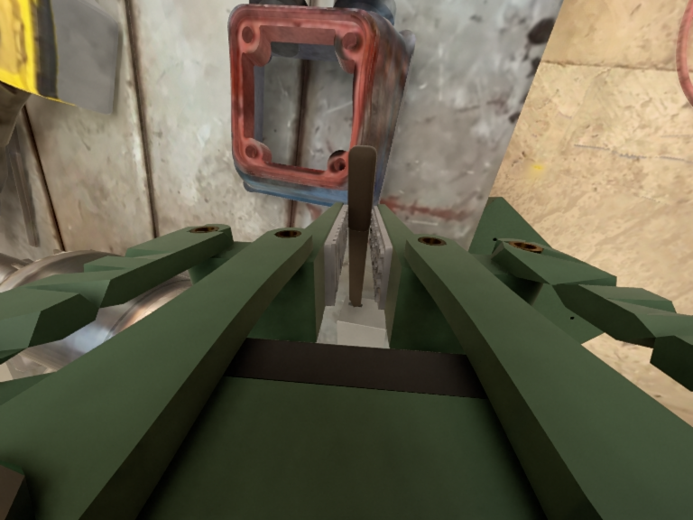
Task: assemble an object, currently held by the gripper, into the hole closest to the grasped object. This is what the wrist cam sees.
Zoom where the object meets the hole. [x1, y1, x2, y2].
[310, 250, 410, 350]
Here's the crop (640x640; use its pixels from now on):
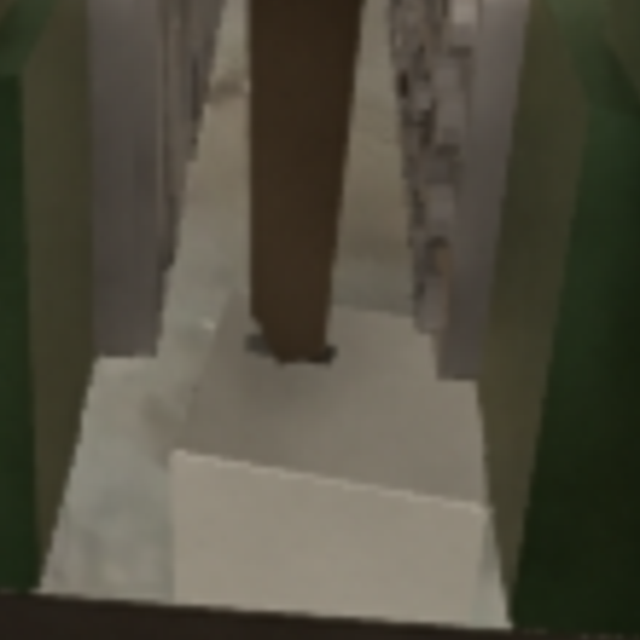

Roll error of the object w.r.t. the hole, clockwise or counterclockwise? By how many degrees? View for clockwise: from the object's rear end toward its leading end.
1° clockwise

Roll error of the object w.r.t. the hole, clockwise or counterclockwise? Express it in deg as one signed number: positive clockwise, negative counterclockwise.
1

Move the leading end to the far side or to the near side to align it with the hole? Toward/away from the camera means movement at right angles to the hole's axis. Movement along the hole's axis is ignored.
Far side

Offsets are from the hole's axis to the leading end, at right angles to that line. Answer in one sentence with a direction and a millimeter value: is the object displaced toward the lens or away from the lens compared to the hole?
It is displaced 7 mm toward the lens.

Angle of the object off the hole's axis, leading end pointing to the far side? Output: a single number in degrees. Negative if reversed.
9
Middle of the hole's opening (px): (288, 349)
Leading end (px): (285, 362)
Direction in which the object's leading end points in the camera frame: [-0.01, 0.78, 0.63]
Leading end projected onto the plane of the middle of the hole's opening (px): (284, 386)
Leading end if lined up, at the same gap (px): (289, 326)
